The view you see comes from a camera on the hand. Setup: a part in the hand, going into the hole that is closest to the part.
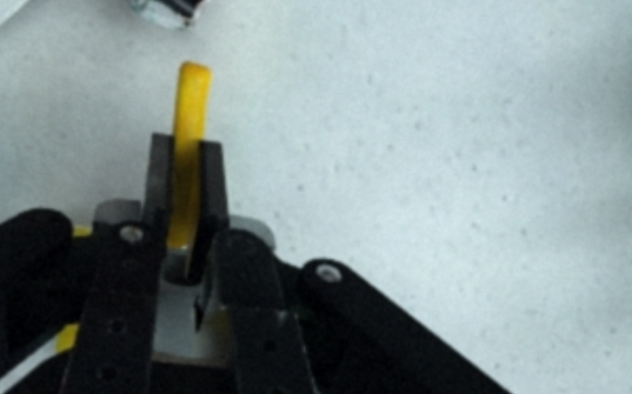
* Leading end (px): (169, 243)
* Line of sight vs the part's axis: 71.4°
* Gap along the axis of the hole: 0.9 cm
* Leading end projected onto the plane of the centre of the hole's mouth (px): (164, 269)
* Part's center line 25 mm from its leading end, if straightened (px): (185, 166)

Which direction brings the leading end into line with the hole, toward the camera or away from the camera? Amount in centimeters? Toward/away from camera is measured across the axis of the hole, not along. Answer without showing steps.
Away, 0.2 cm

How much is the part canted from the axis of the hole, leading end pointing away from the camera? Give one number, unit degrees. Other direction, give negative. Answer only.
-9.4

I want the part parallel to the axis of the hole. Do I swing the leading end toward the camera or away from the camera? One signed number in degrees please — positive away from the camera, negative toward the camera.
9.4

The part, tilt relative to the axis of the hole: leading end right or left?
Right

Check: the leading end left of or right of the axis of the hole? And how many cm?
Left, 0.5 cm
